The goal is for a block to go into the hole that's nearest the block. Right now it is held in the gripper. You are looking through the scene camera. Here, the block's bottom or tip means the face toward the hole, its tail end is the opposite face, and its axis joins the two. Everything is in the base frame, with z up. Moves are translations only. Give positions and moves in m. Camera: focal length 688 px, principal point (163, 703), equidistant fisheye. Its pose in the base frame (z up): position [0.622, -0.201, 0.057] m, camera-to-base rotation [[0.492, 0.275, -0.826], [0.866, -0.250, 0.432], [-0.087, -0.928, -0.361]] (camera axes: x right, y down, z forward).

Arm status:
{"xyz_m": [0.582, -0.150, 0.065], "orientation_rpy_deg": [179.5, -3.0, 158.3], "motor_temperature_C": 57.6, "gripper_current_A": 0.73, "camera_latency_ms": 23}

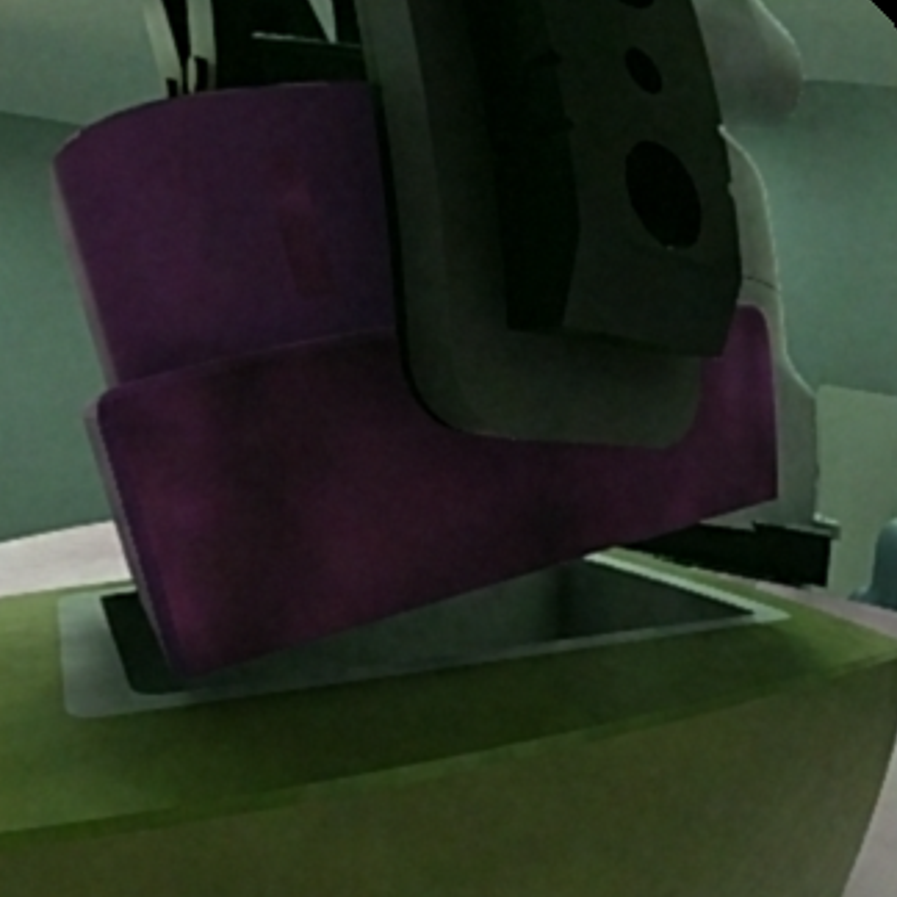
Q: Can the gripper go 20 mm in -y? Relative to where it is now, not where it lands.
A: [0.000, -0.020, 0.000]
